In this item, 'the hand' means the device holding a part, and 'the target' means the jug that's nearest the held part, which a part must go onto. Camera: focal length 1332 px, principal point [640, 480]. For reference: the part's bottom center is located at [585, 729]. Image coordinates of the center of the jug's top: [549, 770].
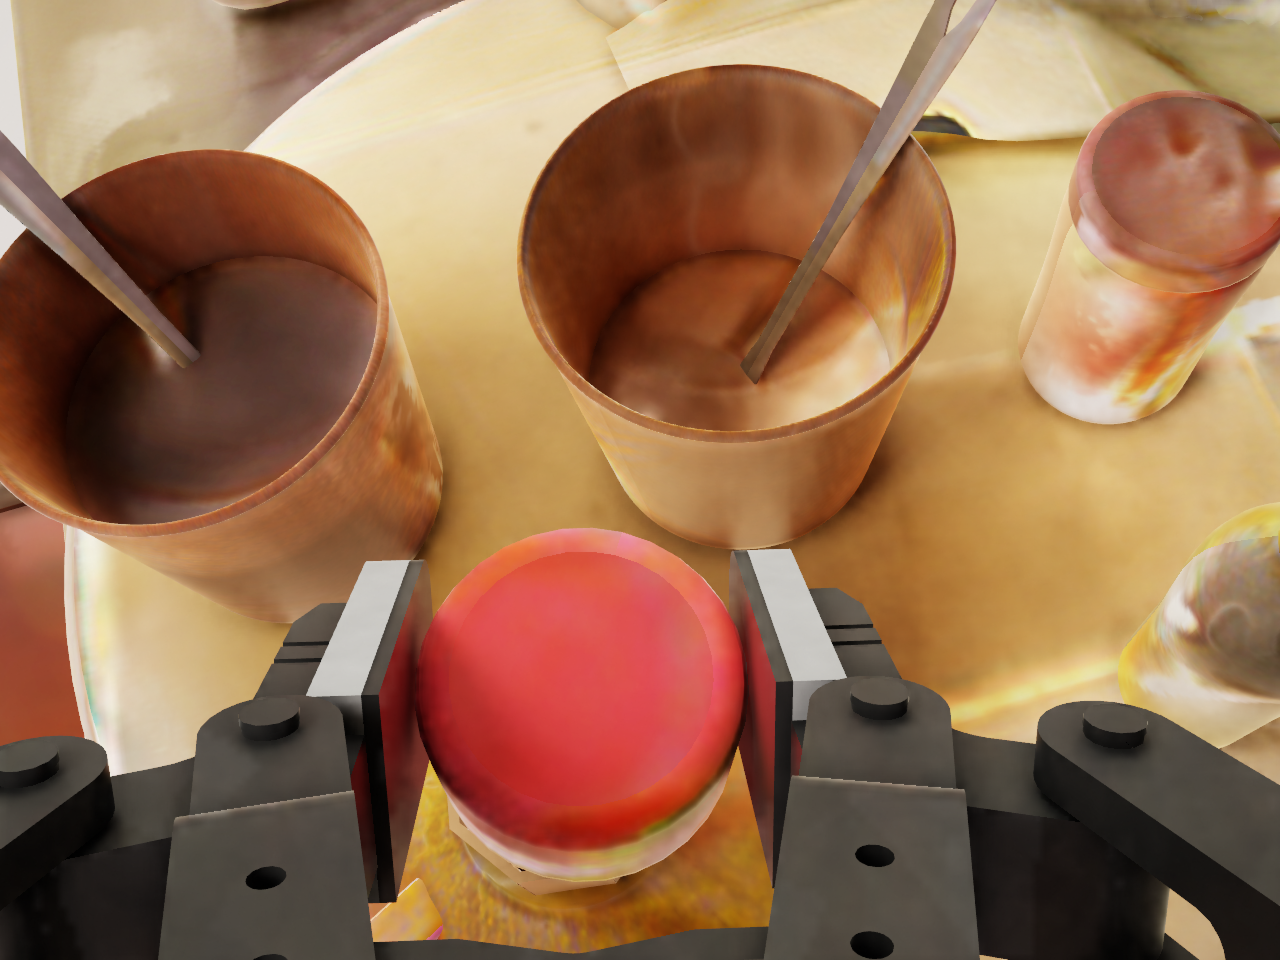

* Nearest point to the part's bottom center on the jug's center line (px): [522, 736]
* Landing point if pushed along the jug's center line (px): [605, 763]
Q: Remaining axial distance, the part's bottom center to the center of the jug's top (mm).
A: Can't tell exactly from nearly end-on: about 5 to 24 mm. A side view would settle it.
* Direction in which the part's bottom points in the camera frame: [-0.02, 0.44, 0.90]
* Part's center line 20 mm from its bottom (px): [582, 678]
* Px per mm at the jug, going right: 7.3
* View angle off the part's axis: 15°
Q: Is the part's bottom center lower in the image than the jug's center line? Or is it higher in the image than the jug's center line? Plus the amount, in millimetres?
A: Higher, 0.7 mm
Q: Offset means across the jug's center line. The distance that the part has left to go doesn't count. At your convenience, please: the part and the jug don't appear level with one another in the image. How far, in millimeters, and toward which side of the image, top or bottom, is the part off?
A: Toward the top, 0.7 mm
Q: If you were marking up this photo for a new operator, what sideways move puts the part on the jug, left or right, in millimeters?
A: Left, 7.6 mm
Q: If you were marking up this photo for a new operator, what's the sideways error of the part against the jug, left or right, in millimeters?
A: Right, 7.6 mm
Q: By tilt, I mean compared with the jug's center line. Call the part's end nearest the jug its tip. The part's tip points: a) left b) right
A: a
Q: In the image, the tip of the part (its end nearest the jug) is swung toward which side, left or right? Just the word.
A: left
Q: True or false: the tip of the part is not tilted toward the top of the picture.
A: True
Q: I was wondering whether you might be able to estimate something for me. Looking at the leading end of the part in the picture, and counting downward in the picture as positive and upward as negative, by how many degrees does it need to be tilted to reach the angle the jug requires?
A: -3°
